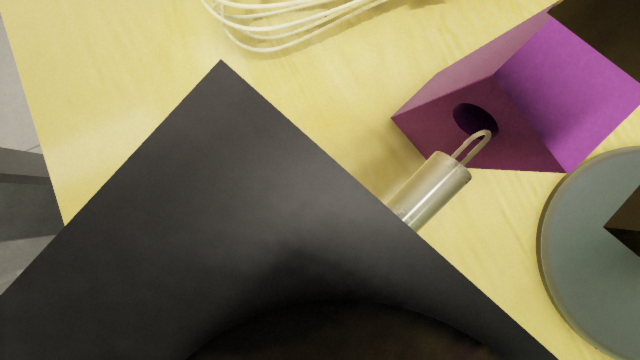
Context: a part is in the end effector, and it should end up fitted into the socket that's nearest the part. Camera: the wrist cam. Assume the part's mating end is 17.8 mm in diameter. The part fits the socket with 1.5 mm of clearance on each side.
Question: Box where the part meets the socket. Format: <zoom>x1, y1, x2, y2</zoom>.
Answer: <zoom>370, 70, 580, 280</zoom>
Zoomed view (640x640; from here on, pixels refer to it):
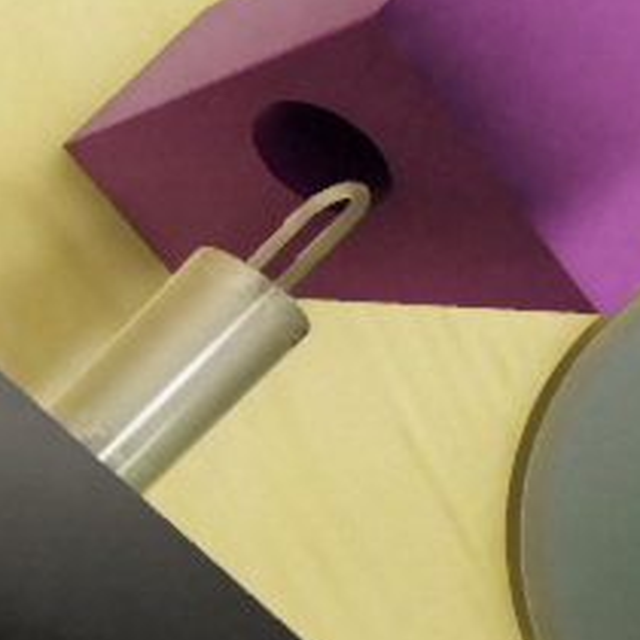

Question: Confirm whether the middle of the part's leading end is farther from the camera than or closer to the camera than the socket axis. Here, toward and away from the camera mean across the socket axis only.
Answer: closer

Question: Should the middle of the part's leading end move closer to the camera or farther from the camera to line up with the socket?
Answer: farther

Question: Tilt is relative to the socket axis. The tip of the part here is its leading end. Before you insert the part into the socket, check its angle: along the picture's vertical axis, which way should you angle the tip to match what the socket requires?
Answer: Down

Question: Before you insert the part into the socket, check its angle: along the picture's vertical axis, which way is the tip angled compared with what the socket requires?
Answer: Up

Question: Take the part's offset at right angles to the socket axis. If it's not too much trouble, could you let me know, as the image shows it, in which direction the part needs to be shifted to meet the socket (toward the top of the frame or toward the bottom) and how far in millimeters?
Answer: Toward the top of the frame, 5.9 mm

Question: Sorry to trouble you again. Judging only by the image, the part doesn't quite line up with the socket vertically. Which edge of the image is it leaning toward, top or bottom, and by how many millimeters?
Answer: Bottom, 5.9 mm

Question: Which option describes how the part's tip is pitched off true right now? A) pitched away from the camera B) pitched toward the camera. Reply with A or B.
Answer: B

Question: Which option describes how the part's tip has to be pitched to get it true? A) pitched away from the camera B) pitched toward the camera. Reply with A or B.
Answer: A

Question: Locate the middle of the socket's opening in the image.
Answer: (317, 159)

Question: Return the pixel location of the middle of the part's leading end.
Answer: (356, 183)

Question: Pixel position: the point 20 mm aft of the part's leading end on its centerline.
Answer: (247, 296)

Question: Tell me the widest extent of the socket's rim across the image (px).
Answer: 156

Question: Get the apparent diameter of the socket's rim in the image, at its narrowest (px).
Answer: 90

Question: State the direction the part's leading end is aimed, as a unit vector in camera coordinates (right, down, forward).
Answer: [0.66, -0.74, -0.14]

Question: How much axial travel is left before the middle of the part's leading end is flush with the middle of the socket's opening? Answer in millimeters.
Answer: 1.6 mm

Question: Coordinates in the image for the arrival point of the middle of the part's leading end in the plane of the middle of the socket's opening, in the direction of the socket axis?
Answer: (365, 175)
